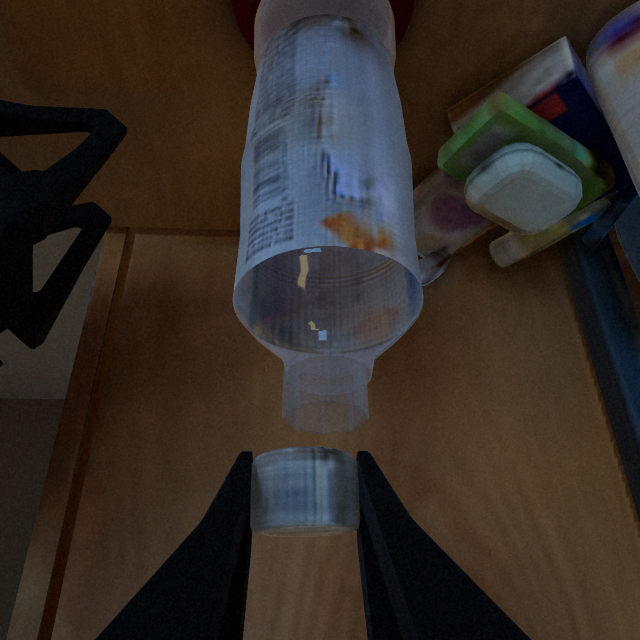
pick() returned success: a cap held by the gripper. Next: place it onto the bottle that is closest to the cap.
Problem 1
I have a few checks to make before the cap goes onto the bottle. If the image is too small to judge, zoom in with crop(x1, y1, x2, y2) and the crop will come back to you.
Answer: crop(180, 340, 420, 580)
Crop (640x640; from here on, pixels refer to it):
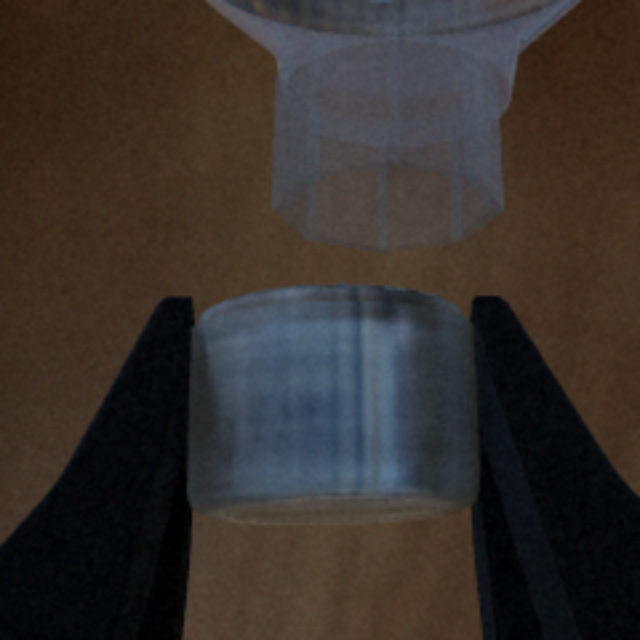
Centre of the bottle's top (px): (387, 209)
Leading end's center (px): (331, 313)
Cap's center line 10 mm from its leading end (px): (332, 413)
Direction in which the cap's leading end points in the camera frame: [-0.02, -0.90, 0.44]
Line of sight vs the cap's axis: 77 degrees
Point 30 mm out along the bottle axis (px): (390, 508)

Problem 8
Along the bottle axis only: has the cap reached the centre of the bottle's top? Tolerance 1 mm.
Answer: No
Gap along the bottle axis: 10 mm
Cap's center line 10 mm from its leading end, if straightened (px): (330, 410)
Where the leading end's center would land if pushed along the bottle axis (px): (332, 226)

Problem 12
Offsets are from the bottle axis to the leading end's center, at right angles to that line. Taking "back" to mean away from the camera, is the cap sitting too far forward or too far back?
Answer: too far back

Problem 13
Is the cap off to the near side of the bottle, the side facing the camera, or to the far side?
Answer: far

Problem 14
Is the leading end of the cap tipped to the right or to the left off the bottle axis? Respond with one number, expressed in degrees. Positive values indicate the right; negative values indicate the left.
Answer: -1

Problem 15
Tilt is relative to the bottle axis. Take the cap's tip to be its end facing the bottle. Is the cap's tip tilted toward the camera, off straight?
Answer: Yes.

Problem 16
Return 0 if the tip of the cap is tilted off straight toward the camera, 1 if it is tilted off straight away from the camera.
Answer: 0
